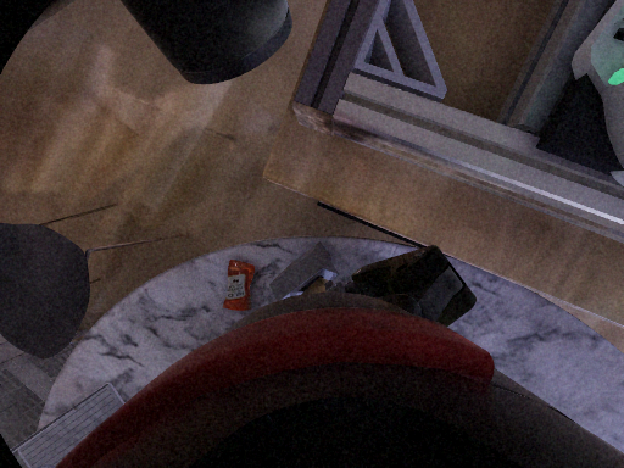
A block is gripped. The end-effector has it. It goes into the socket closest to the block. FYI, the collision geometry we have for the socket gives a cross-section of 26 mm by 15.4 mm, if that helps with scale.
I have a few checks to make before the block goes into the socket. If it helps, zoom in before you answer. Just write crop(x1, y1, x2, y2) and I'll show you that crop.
crop(260, 240, 390, 370)
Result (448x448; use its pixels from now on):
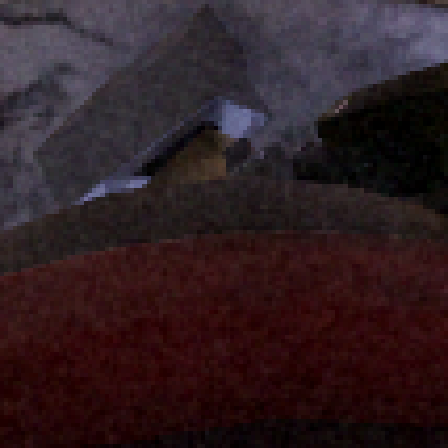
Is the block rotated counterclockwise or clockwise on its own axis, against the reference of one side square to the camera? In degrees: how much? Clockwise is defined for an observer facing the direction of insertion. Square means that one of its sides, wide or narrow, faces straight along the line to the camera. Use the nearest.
counterclockwise, 22°
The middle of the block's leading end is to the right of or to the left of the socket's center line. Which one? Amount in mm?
right, 2 mm
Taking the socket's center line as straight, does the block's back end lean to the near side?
yes
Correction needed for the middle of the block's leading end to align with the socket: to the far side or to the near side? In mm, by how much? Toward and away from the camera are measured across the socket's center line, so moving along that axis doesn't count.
Hard to tell from this view: probably between 2 mm to the near side and 17 mm to the far side. A closer look or another angle would help.
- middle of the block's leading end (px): (189, 162)
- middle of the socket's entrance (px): (175, 151)
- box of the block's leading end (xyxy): [140, 124, 236, 197]
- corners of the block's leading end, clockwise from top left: (140, 187), (208, 124), (236, 138), (171, 197)
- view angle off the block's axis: 60°
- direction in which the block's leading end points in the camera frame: [-0.43, -0.59, 0.68]
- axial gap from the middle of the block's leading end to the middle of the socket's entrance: 5 mm
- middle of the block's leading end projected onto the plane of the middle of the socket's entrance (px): (180, 147)
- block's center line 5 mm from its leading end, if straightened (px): (198, 178)
